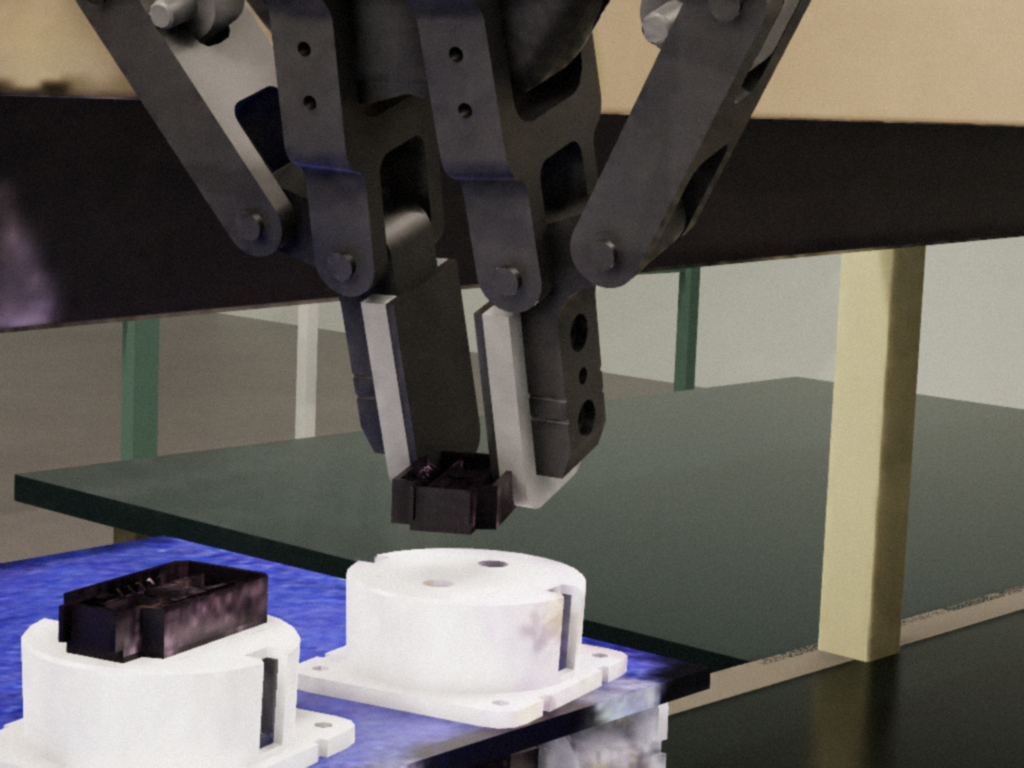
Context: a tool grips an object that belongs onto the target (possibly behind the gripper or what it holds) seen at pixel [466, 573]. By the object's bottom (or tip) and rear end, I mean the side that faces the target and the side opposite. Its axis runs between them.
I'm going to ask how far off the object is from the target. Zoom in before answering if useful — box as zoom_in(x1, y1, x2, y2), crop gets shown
zoom_in(180, 298, 650, 768)
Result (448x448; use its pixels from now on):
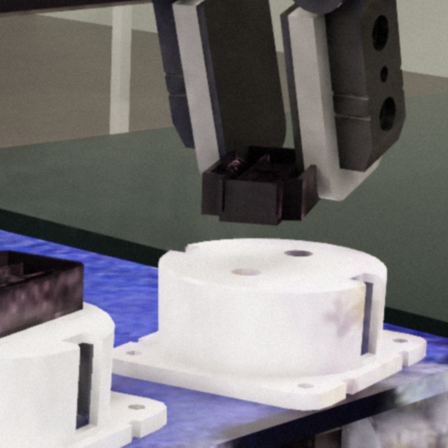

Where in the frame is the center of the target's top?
[273, 262]

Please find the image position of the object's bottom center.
[264, 204]

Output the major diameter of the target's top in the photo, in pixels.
229

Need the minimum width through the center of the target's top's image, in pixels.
51

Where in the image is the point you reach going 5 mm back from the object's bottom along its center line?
[265, 176]

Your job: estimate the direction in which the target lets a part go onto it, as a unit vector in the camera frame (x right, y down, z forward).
[-0.04, 0.99, 0.14]

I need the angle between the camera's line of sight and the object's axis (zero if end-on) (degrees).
78

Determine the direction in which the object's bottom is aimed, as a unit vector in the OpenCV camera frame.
[-0.04, 0.99, 0.15]

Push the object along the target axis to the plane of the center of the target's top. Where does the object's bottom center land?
[262, 265]

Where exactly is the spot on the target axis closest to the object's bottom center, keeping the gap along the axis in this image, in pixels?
[275, 201]

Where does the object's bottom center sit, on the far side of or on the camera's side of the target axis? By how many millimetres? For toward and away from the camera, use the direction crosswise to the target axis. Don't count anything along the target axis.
2.6 mm to the camera's side
